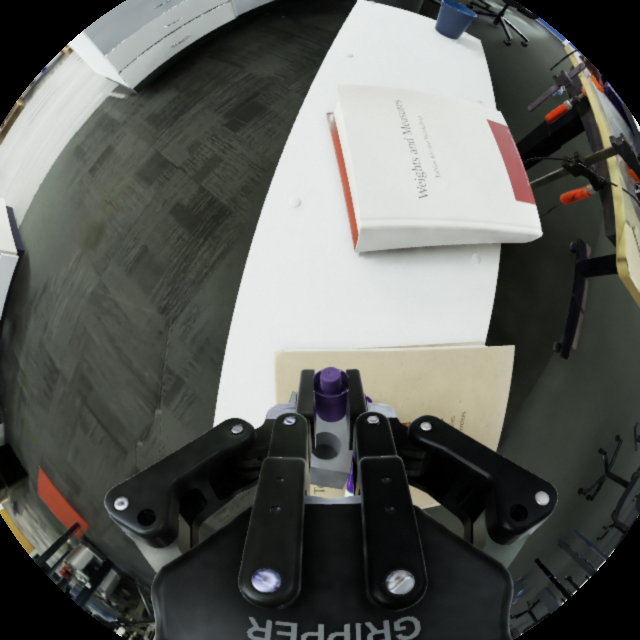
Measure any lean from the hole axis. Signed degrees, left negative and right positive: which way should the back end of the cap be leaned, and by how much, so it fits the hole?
+6°

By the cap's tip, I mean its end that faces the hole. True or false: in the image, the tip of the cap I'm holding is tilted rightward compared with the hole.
True

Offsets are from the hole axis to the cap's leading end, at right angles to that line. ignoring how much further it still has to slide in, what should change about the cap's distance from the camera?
make it closer

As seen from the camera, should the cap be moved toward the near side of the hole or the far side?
near

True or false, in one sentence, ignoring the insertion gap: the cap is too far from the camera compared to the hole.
True, it is too far from the camera.
